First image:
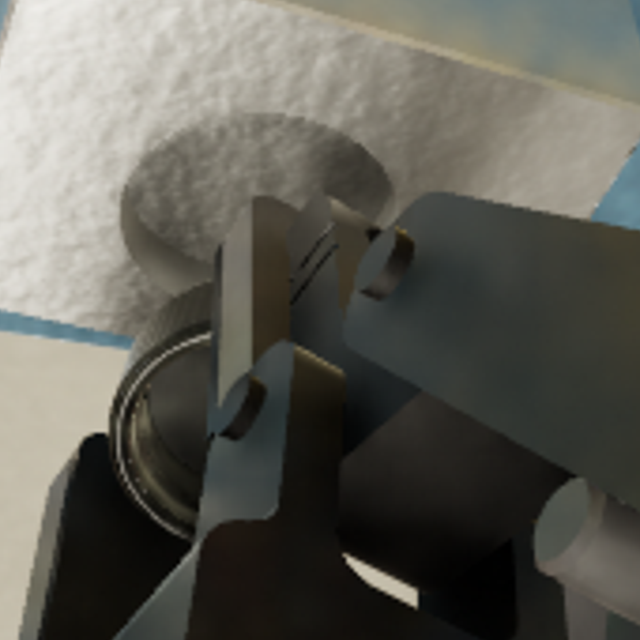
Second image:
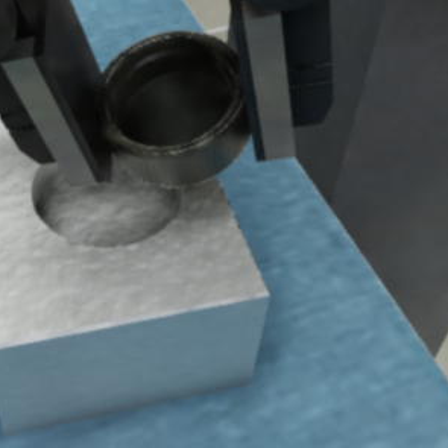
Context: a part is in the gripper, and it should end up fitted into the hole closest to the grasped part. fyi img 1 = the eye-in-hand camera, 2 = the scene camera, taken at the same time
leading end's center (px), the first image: (253, 384)
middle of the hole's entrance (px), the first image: (260, 221)
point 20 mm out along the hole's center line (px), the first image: (262, 367)
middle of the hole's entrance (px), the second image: (107, 187)
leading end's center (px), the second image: (181, 127)
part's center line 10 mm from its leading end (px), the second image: (170, 96)
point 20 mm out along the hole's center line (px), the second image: (106, 106)
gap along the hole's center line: 8 mm
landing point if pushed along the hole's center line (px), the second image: (178, 159)
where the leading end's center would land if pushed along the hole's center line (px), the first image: (252, 326)

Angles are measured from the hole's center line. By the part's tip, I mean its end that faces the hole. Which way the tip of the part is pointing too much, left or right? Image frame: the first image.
It points too much to the right.

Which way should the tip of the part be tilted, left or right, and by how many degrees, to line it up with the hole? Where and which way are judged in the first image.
Left, 3 degrees

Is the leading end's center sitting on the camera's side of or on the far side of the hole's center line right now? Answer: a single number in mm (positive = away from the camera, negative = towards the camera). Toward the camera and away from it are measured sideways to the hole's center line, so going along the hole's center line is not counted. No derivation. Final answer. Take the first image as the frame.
16

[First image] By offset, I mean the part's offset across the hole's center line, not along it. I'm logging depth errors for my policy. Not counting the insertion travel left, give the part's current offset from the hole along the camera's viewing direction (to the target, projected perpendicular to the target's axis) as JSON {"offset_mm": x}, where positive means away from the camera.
{"offset_mm": 16}

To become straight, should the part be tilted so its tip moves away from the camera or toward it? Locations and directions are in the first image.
It should be tilted so its tip moves toward the camera.

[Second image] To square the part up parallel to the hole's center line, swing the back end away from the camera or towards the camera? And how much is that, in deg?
13° away

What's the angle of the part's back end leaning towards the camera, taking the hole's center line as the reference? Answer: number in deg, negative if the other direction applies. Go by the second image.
13
